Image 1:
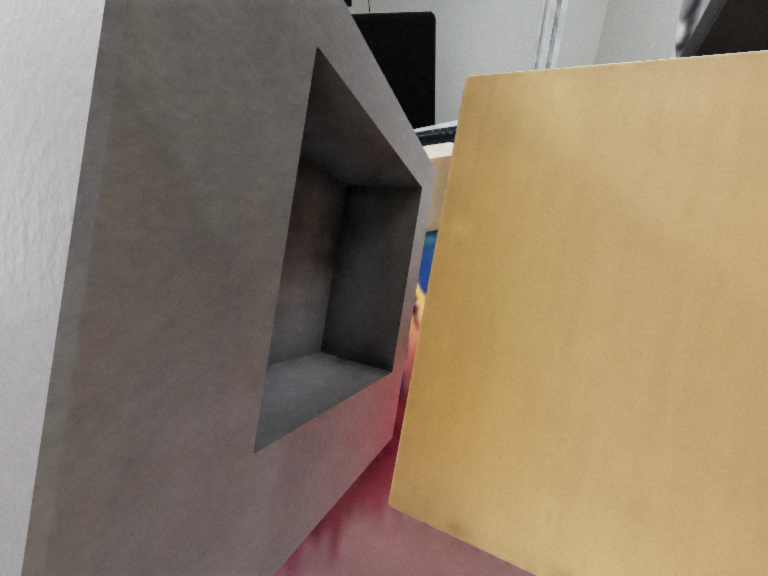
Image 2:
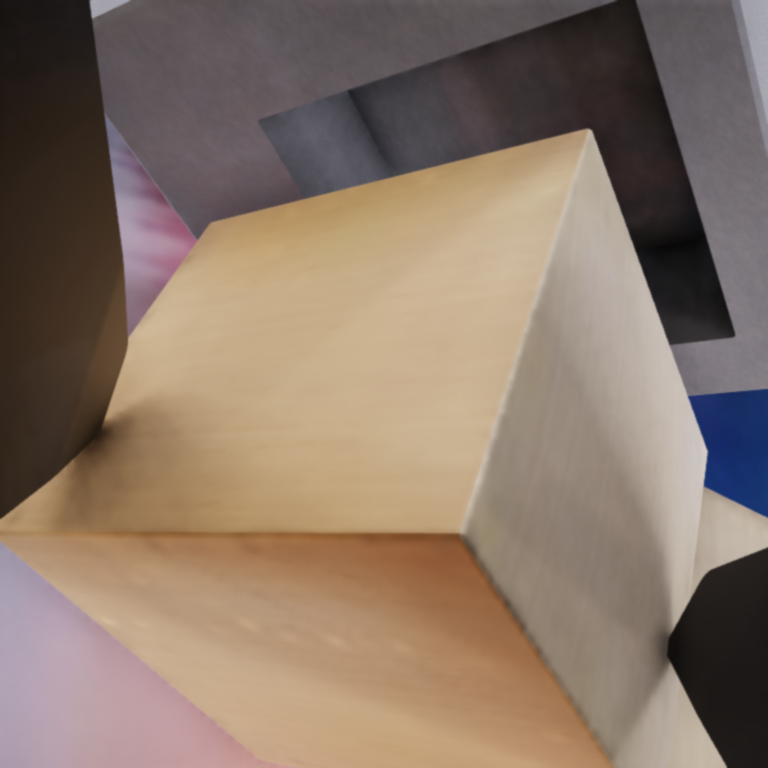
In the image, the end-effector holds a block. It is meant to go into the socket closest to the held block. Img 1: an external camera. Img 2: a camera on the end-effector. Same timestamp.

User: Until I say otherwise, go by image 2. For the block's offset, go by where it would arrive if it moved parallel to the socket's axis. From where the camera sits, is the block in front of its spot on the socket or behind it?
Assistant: behind

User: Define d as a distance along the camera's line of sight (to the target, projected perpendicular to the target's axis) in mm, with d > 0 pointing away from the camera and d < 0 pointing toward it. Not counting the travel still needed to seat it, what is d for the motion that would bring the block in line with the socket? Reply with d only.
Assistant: -4.7

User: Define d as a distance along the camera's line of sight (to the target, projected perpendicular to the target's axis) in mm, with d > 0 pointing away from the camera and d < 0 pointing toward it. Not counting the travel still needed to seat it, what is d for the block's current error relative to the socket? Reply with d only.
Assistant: 4.7
